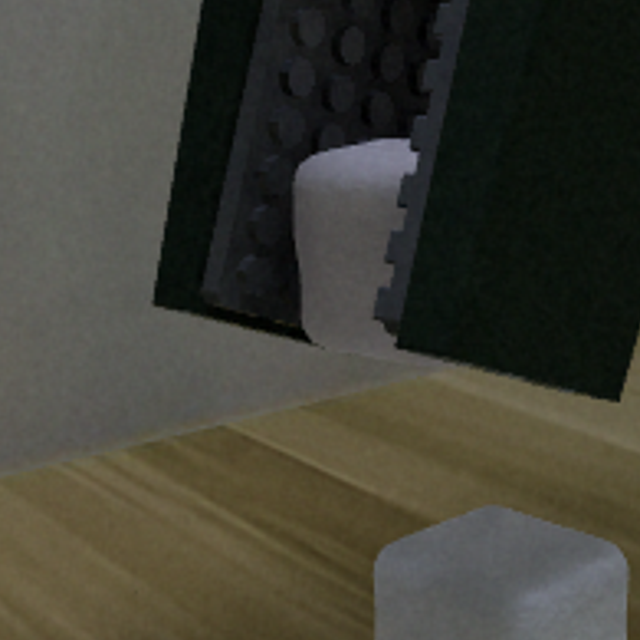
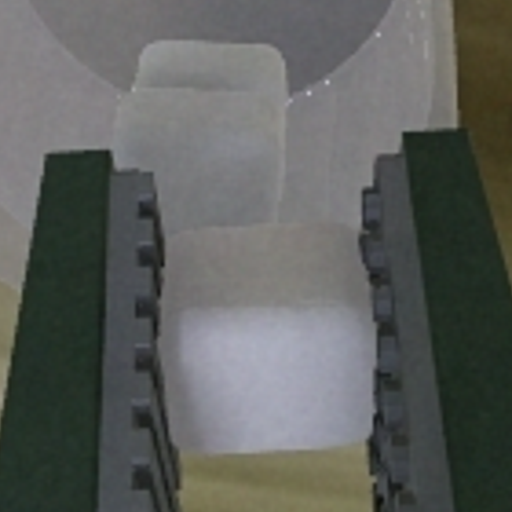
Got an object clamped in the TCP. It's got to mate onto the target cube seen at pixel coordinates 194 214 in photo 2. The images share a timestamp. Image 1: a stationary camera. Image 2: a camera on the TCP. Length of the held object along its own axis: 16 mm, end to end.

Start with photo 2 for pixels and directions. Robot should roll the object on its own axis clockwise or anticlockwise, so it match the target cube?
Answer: clockwise

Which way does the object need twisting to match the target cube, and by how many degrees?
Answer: Clockwise, 7°

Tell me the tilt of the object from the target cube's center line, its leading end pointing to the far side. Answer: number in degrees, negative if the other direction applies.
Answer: +1

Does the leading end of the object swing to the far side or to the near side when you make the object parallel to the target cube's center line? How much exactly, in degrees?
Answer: 1 deg to the near side

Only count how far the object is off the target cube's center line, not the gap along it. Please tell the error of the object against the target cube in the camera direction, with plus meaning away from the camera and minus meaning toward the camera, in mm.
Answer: -3 mm

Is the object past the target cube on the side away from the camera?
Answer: No

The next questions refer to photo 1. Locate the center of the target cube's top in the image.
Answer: (498, 540)

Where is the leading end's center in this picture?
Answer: (415, 346)

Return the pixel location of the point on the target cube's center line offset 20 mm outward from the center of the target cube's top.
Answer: (497, 305)

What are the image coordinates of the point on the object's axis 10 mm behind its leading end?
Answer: (409, 227)

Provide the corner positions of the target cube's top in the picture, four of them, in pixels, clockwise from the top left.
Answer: (369, 540), (494, 494), (631, 539), (504, 593)

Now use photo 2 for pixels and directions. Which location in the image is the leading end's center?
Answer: (263, 281)

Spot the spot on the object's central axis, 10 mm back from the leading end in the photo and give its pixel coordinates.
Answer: (267, 348)

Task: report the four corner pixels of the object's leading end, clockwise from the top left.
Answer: (161, 222), (355, 207), (359, 335), (178, 348)

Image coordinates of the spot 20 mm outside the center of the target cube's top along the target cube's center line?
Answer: (182, 331)

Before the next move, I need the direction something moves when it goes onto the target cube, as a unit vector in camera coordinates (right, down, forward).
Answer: [0.01, -0.57, 0.82]

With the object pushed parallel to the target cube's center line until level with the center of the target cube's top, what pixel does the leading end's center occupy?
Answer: (263, 192)

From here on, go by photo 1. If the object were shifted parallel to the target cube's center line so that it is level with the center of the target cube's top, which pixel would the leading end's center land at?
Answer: (419, 528)

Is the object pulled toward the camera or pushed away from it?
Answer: pushed
